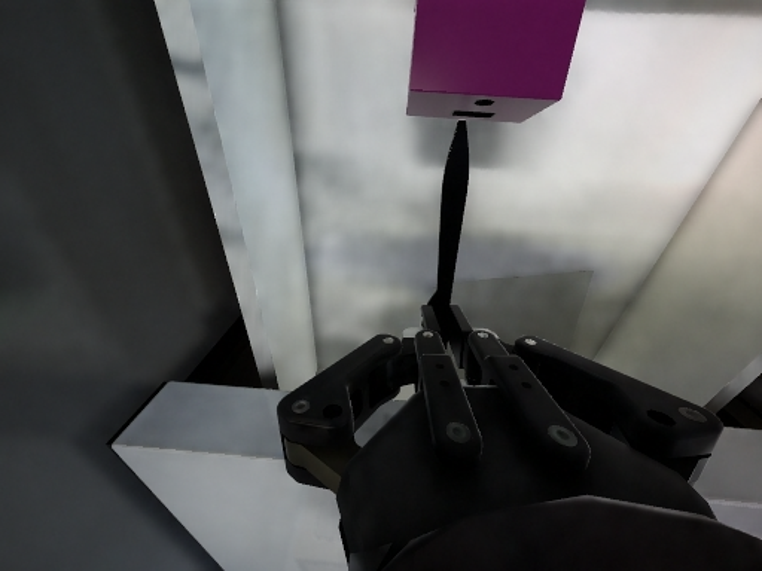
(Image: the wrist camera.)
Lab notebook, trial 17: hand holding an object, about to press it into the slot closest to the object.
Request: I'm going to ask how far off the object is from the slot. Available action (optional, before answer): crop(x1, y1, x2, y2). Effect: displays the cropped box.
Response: crop(380, 80, 530, 230)
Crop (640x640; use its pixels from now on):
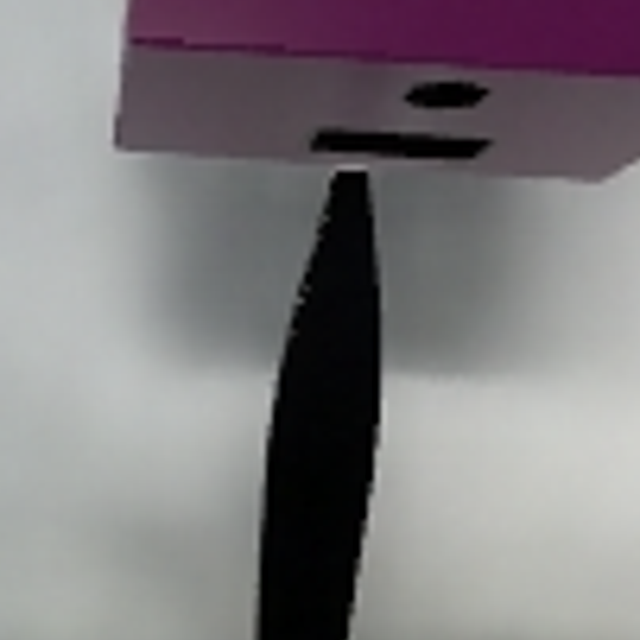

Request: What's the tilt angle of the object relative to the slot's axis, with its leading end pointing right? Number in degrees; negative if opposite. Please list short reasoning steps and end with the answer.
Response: Leading end at (351, 172)
30 mm back along its center line: (323, 453)
If it were straight, that would be at (309, 452)
The difference has a component of 13.5 px right
At about 8.34 px/mm, that's 13.5 / 8.34 = 1.6 mm
Its tail end leans asin(1.6 / 30) = 3° that way, so its leading end points left
So: -3

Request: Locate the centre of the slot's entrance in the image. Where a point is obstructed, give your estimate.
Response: (397, 145)

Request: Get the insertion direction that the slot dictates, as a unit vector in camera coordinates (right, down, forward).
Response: [0.07, -0.94, -0.32]

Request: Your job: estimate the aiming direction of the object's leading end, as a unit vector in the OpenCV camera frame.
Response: [0.01, -0.94, -0.34]

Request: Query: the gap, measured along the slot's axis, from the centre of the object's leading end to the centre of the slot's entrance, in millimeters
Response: 3.2

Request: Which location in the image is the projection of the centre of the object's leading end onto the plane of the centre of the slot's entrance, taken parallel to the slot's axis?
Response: (355, 140)

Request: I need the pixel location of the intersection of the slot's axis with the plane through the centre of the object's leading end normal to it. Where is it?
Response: (392, 177)
